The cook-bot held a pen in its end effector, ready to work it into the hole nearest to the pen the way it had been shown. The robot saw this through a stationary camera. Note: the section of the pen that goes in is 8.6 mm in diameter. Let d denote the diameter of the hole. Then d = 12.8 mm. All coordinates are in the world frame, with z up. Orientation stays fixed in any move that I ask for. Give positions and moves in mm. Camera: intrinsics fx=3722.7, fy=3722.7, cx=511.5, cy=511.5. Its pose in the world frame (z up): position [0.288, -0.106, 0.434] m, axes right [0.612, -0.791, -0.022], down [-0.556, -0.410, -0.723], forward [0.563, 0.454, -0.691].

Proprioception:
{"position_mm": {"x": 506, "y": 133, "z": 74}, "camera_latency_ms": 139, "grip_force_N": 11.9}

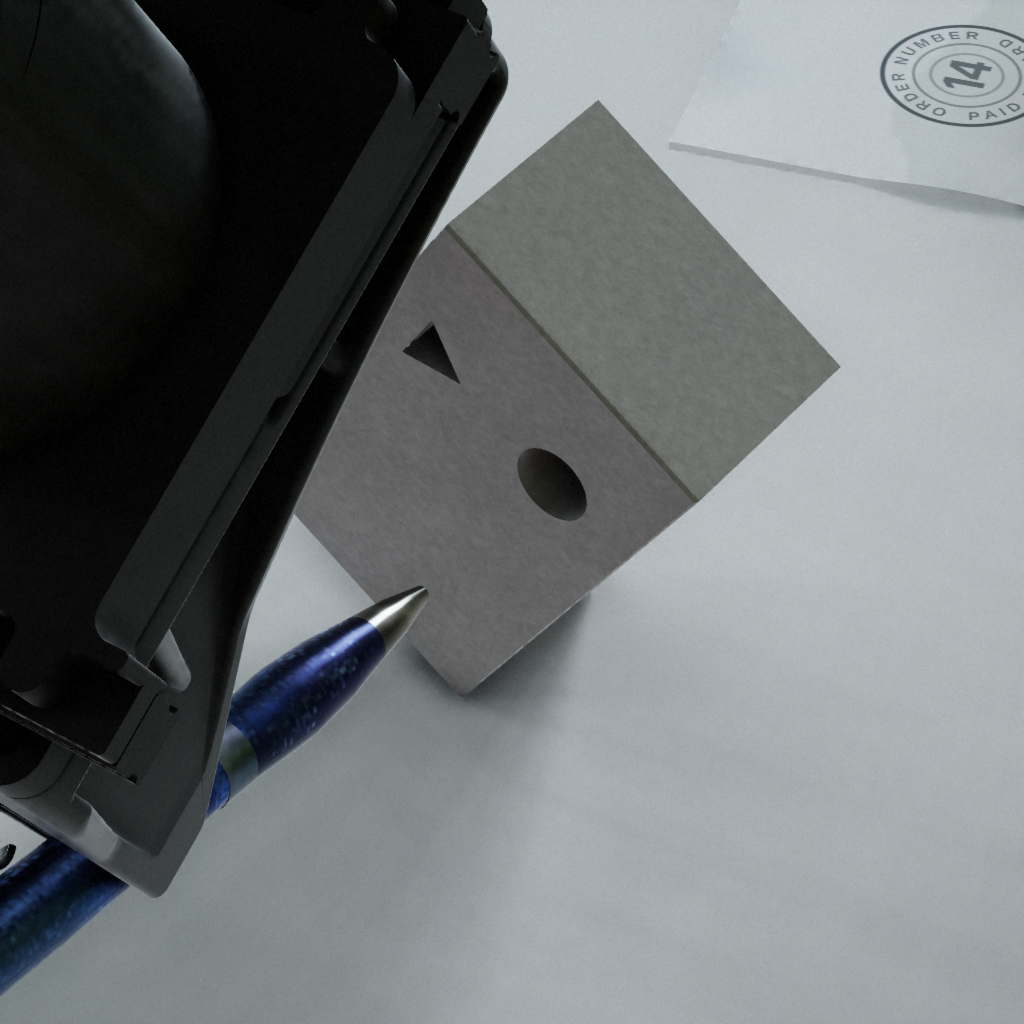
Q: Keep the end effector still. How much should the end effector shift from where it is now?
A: {"x": 0, "y": 0, "z": 0}
